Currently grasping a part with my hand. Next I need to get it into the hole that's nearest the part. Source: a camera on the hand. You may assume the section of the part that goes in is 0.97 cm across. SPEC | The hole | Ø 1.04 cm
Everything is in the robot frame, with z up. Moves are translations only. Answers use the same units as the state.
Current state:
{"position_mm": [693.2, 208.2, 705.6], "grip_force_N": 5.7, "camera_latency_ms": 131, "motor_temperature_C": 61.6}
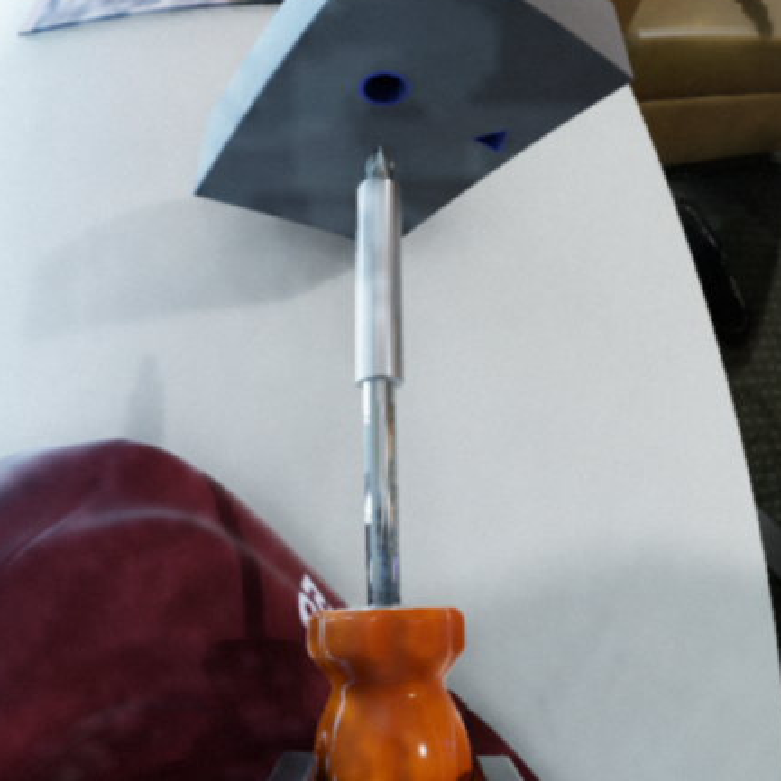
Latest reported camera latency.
131 ms

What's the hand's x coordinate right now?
693.2
